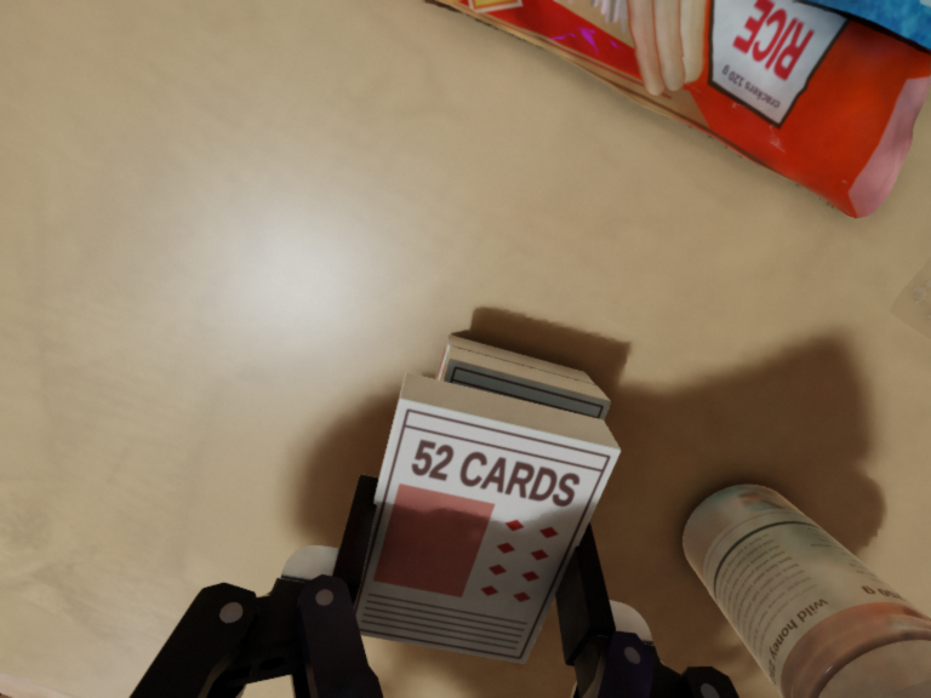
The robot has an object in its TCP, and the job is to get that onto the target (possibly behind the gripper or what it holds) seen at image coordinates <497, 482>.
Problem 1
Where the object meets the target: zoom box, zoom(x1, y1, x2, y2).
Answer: zoom(180, 158, 720, 698)
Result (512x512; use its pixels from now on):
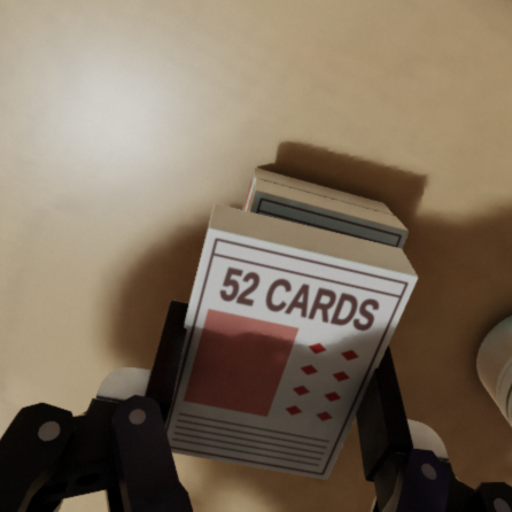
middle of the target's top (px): [301, 307]
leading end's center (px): [274, 333]
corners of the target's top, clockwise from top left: [255, 188], [411, 230], [340, 410], [199, 379]
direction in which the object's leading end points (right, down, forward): [-0.02, -0.35, 0.94]
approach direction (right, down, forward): [-0.03, -0.26, 0.96]
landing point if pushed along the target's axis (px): [271, 296]
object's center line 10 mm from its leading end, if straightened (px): [275, 350]

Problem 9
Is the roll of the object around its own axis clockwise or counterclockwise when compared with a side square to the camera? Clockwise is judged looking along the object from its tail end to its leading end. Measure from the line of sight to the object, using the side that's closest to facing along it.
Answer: clockwise

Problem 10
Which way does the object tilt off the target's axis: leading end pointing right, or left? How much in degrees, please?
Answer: 1 deg right

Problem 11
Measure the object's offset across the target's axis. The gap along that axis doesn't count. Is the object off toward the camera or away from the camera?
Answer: toward the camera

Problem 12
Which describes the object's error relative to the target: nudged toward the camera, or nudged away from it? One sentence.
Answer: It's nudged toward the camera.

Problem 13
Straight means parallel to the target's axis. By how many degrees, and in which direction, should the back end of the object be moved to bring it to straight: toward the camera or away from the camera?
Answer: 5°, toward the camera

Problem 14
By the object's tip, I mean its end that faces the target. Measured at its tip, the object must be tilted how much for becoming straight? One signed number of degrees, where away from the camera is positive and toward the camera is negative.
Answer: +5°
